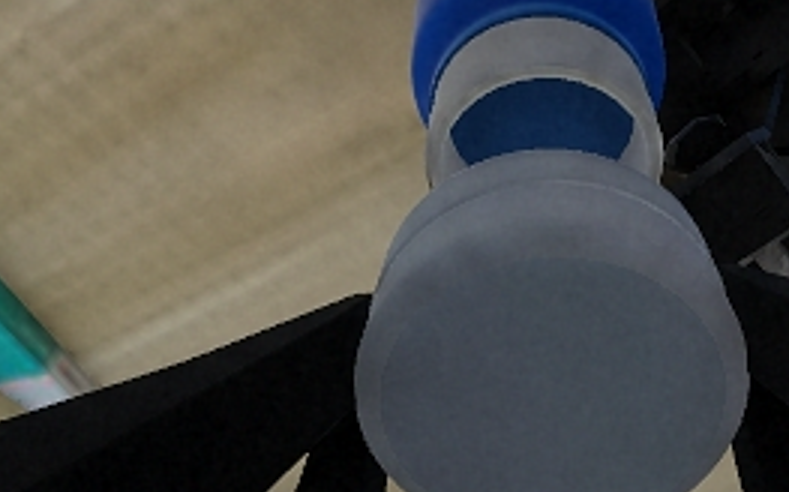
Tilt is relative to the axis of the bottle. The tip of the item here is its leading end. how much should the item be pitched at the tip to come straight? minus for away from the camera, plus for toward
+11°
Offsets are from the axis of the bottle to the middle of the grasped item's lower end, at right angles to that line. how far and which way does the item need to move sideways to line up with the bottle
0.7 mm right
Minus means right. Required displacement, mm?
-0.7 mm
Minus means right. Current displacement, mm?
0.7 mm
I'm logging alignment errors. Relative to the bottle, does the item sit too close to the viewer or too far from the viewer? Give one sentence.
It sits too far from the viewer.
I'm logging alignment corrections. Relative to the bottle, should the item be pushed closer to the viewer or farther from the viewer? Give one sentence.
It should be pushed closer to the viewer.
